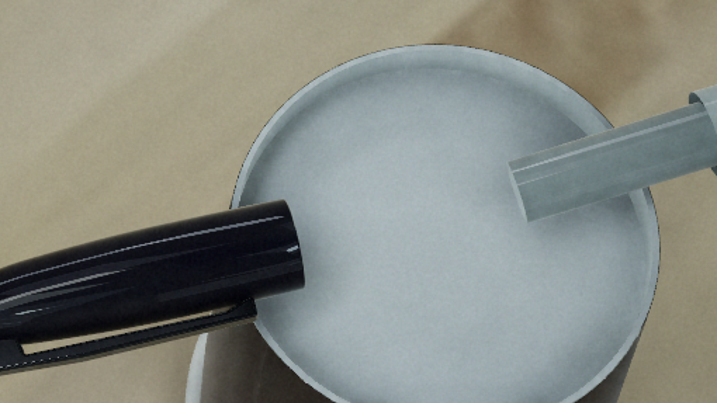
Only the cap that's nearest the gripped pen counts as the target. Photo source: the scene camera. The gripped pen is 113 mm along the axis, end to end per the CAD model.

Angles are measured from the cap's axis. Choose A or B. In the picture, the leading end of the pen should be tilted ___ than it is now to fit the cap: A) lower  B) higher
B
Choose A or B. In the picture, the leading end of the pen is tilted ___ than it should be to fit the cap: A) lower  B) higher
A
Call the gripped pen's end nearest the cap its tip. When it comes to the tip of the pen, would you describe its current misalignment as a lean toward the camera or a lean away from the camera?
Away
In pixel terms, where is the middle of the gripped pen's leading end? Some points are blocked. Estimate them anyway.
[516, 192]
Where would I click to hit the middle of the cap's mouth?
[294, 243]
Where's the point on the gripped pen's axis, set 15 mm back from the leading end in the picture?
[623, 159]
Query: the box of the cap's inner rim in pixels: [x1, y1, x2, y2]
[286, 206, 303, 280]
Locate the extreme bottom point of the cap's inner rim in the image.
[303, 280]
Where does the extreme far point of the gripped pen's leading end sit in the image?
[514, 192]
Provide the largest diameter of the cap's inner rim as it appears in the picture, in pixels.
76
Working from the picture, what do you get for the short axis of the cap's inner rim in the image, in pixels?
7
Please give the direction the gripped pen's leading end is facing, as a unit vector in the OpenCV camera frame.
[-0.95, 0.31, 0.11]
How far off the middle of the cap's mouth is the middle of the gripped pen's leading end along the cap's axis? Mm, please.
31.4 mm
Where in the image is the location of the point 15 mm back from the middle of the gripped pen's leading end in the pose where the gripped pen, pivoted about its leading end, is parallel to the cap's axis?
[620, 169]
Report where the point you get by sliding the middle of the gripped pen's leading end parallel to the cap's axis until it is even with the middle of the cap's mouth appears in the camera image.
[295, 241]
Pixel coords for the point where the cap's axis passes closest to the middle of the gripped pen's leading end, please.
[514, 195]
